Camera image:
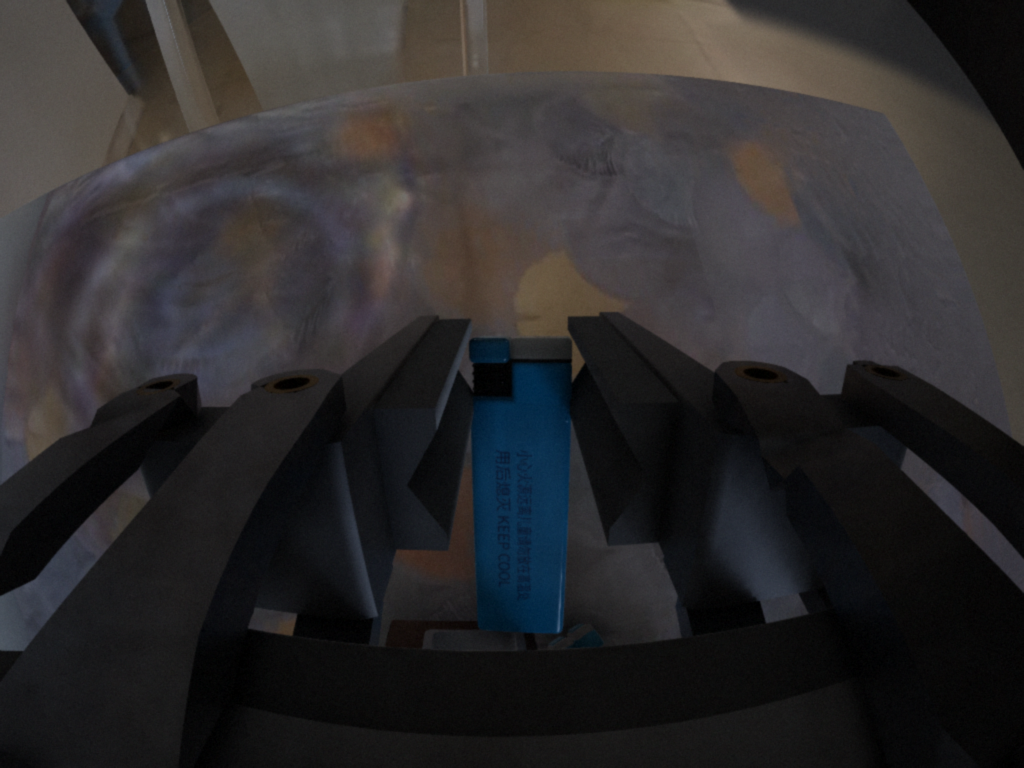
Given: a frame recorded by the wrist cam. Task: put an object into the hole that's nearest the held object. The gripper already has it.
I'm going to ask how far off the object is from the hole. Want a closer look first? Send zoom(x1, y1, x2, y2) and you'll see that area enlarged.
zoom(370, 348, 790, 768)
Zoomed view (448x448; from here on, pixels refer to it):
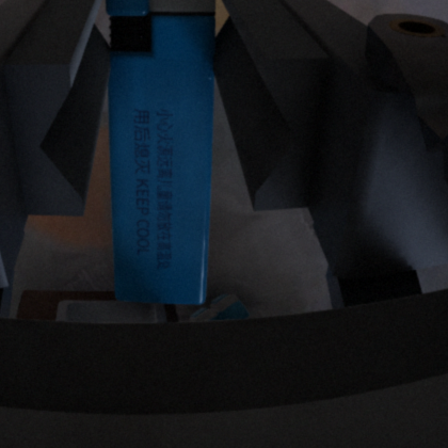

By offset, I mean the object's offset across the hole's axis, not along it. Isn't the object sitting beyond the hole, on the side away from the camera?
No

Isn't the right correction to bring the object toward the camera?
No

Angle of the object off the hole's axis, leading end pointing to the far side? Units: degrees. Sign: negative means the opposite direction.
3

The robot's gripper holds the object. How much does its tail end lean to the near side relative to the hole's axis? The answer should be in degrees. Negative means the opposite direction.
3

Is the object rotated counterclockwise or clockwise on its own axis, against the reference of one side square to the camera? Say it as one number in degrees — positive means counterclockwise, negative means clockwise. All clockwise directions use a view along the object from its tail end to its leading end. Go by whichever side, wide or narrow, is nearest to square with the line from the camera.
-4

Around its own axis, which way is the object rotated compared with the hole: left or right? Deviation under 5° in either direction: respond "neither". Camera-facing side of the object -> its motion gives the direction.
left

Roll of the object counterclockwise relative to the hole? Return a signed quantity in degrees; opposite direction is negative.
-9

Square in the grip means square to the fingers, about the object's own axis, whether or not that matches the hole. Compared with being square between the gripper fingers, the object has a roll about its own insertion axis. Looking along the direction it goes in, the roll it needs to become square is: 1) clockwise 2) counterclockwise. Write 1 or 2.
2

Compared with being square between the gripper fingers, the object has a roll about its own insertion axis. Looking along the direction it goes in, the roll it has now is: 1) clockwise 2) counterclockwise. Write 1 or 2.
1

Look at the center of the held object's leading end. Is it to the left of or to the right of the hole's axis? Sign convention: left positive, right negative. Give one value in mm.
-13.4

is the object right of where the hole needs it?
yes

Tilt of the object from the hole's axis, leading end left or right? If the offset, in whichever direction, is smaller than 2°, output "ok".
ok

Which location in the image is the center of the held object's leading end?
(161, 293)

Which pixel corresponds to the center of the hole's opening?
(111, 315)

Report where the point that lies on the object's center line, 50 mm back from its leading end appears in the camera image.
(161, 115)

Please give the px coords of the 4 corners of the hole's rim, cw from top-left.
(67, 302), (154, 301), (158, 327), (64, 328)

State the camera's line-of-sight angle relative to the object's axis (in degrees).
53°

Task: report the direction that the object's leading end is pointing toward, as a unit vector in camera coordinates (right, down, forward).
[0.00, 0.99, 0.15]

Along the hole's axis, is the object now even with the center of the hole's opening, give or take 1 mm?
no

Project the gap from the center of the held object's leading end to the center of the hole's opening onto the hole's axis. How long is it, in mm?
8.4 mm

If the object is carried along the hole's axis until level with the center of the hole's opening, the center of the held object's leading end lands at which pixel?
(160, 317)
